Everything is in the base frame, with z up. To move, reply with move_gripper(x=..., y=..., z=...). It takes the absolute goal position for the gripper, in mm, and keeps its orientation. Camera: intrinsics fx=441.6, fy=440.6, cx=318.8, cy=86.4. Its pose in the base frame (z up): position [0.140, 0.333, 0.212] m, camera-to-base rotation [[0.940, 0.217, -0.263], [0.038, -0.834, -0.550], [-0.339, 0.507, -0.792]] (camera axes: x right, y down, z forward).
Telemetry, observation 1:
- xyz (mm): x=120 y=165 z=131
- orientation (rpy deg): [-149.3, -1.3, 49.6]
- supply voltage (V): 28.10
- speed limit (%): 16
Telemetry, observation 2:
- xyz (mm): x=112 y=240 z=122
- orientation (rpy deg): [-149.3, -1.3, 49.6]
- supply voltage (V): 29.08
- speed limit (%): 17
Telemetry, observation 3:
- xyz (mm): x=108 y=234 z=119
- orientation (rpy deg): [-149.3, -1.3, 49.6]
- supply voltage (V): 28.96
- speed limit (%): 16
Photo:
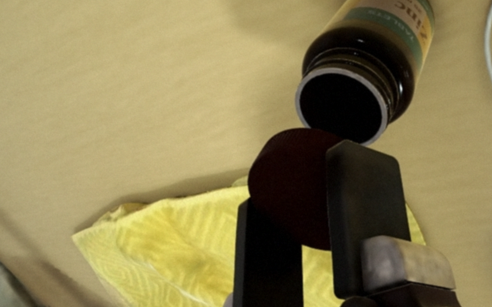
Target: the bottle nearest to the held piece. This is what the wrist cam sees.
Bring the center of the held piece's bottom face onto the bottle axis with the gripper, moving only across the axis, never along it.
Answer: move_gripper(x=104, y=240, z=119)
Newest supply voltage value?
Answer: 28.96 V
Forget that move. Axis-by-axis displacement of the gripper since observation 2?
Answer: x=-4 y=-6 z=-3
